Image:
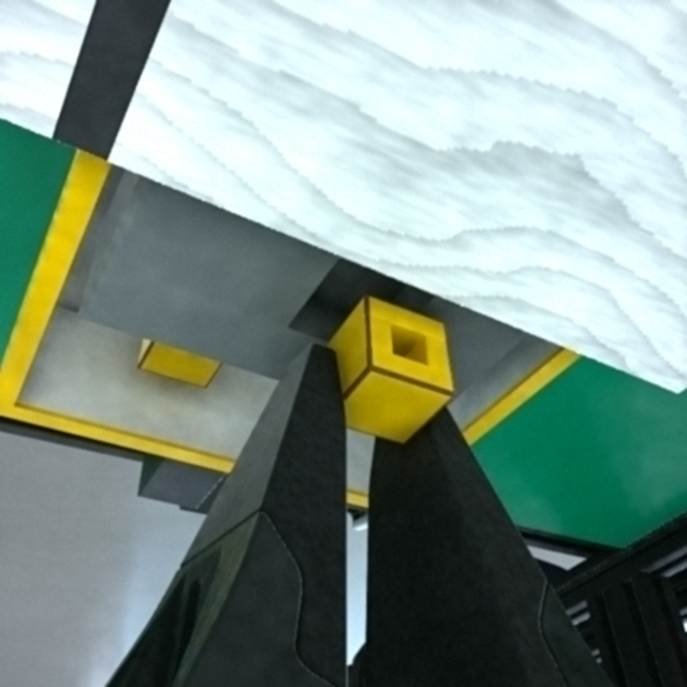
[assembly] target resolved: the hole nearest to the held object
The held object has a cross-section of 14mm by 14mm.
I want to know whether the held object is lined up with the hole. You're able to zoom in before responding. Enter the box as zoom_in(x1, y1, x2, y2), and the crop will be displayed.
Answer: zoom_in(260, 200, 570, 510)
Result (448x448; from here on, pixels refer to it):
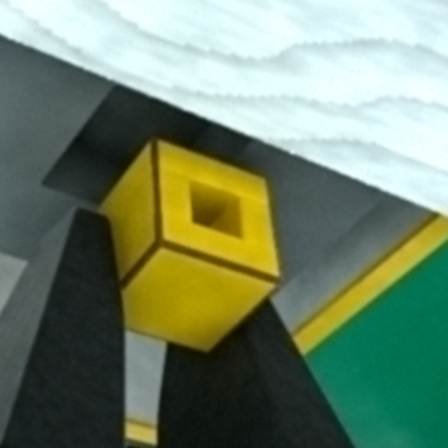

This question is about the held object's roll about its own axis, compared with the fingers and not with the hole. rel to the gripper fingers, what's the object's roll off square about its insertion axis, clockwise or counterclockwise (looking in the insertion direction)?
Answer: counterclockwise

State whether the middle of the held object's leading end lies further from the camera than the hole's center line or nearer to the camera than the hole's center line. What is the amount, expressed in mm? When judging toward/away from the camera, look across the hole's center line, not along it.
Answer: further, 2 mm

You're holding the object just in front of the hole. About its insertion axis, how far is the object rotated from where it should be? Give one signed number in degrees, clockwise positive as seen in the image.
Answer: -2°

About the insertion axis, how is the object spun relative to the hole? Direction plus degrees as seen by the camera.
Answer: CCW 2°
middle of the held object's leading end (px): [178, 196]
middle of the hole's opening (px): [144, 162]
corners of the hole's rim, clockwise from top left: [115, 83], [254, 139], [169, 230], [38, 184]
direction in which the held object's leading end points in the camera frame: [-0.02, -0.75, 0.66]
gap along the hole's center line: 4 mm
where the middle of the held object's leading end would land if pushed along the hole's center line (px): [175, 170]
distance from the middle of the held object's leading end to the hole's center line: 4 mm
